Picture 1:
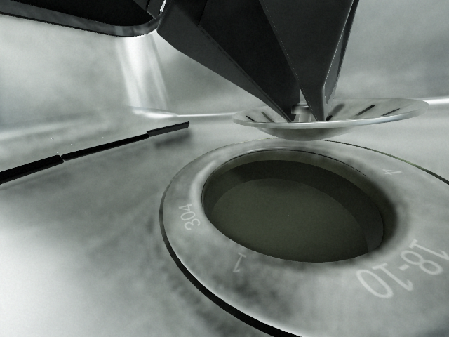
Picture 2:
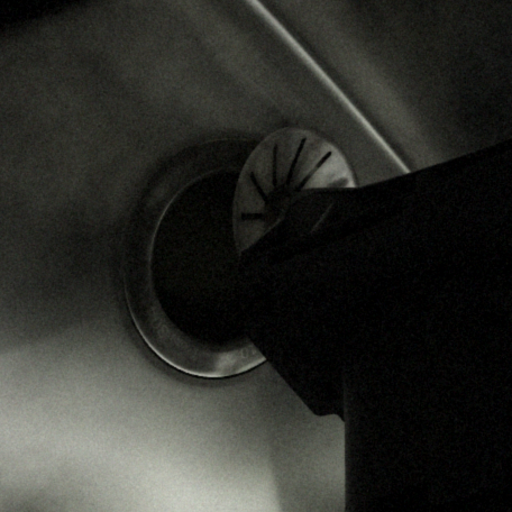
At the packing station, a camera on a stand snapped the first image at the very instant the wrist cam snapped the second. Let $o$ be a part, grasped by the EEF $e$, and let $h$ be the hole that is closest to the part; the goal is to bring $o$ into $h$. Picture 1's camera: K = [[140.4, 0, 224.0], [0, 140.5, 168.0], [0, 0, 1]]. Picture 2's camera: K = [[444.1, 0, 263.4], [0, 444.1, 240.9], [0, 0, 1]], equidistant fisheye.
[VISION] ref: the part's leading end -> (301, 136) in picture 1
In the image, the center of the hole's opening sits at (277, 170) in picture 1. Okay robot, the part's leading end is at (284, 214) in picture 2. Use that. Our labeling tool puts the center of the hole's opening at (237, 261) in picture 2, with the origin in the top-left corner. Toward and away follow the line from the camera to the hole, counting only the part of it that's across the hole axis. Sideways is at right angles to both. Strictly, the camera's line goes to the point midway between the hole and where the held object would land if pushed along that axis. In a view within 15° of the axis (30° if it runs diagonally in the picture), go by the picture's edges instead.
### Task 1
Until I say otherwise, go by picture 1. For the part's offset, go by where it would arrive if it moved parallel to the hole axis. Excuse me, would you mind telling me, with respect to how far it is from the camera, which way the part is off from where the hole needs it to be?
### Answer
Too far from the camera
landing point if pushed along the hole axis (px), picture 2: (271, 213)
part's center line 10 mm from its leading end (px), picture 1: (303, 119)
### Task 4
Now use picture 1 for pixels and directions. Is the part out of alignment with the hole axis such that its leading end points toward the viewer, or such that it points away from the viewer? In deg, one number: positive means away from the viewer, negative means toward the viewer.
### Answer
-1
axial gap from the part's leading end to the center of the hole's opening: 9.0 mm
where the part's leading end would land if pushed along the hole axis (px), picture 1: (299, 149)
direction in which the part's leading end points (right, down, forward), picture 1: [0.12, 0.88, 0.46]
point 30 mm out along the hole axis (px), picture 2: (279, 270)
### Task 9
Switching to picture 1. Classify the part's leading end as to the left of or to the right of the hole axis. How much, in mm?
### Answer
10.7 mm right
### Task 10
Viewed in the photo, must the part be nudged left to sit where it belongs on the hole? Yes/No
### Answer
Yes
